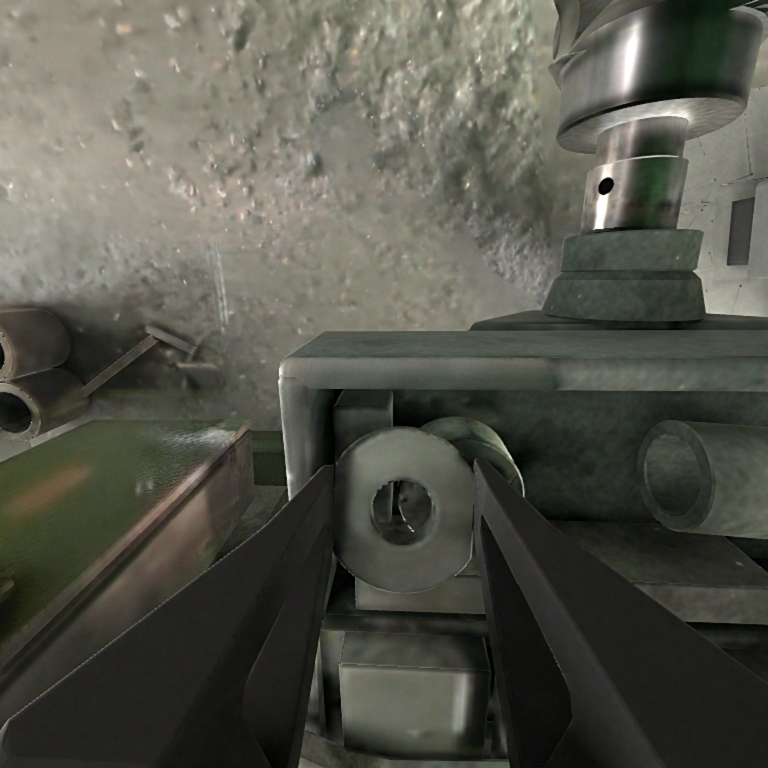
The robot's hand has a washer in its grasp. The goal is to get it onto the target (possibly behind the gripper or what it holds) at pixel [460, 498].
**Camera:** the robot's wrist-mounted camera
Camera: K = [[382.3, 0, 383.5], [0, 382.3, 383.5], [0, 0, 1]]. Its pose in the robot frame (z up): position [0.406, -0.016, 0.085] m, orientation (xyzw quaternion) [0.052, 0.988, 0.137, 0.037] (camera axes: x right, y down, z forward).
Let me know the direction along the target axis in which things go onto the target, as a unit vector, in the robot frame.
[0.00, 0.00, -1.00]
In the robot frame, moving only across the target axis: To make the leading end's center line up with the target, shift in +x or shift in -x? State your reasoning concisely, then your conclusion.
Move right ≈ 18.0 mm, along [-1.00, -0.02, 0.00]
Move away from the camera ≈ 5.6 mm, along [-0.02, 1.00, 0.00]
x: 18.0 × -1.0 + 5.6 × -0.02 = -18.1 mm
=> -x
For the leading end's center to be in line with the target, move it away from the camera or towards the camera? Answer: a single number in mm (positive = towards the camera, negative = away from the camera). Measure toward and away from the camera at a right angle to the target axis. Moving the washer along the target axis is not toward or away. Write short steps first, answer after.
Leading end at (402, 503), target at (460, 498)
Gap along the axis ≈ 9.2 mm
Pushed straight on, it lands at (402, 487)
Its miss has a component of 15.6 px towards the camera
Scale that way ≈ 2.77 px/mm
Offset = 15.6 / 2.77 = 5.6 mm
=> -5.6
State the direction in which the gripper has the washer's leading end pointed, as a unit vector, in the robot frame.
[0.03, 0.27, -0.96]
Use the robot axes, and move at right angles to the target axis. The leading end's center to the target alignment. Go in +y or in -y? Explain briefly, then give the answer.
Move right ≈ 18.0 mm, along [-1.00, -0.02, 0.00]
Move away from the camera ≈ 5.6 mm, along [-0.02, 1.00, 0.00]
y: 18.0 × -0.02 + 5.6 × 1.0 = 5.2 mm
=> +y
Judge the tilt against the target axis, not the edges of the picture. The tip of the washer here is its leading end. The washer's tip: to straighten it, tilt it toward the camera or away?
Toward, by 15°.
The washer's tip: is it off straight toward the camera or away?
Away, by 15°.
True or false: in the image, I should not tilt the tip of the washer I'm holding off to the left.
True
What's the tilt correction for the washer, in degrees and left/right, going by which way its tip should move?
2° right
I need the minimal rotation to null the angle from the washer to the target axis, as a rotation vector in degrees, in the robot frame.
[-15, 2, 0]
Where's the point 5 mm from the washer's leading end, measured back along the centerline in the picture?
(401, 509)
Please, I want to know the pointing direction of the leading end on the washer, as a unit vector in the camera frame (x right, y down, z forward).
[0.06, -0.01, 1.00]
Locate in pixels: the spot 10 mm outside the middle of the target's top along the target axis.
(465, 517)
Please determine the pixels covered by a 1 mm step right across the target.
3.2
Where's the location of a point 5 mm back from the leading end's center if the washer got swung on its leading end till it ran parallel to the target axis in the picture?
(401, 514)
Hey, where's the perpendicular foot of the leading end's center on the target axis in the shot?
(464, 515)
